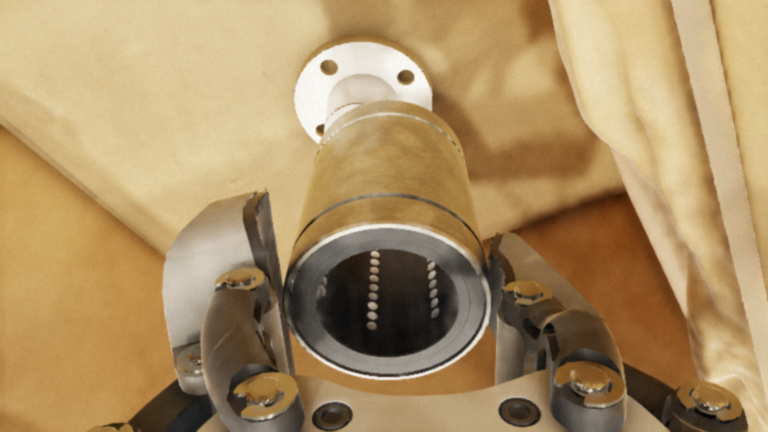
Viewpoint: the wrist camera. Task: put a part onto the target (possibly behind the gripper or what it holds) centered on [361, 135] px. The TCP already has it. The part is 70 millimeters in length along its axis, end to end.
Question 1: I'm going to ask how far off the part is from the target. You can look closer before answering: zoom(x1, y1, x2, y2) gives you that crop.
zoom(190, 52, 570, 432)
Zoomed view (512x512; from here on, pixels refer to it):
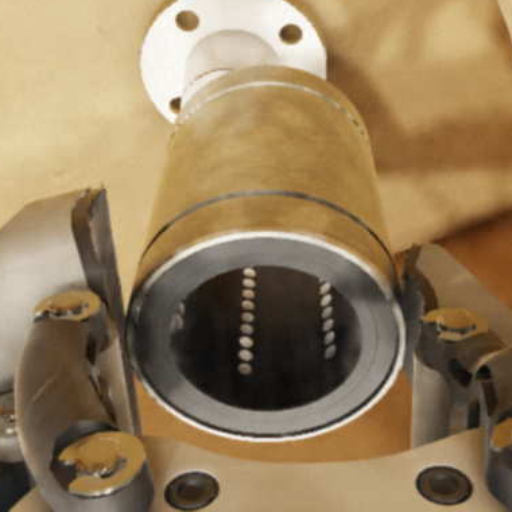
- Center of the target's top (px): [230, 112]
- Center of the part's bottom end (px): [268, 158]
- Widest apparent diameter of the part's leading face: 202 px
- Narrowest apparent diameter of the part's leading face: 177 px
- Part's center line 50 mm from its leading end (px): [266, 279]
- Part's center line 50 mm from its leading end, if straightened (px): [267, 311]
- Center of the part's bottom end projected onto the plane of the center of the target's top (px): [269, 106]

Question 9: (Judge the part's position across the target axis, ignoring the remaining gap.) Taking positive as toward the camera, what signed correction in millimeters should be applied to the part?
-2.5 mm

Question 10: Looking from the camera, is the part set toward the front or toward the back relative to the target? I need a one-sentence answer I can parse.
It is set toward the front.

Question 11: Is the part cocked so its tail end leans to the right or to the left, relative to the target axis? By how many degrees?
Left, 1°

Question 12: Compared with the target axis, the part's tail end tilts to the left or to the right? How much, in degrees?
Left, 1°

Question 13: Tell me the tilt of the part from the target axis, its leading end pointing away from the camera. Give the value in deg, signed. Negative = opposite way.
11

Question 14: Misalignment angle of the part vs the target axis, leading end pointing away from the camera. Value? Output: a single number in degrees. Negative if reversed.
11
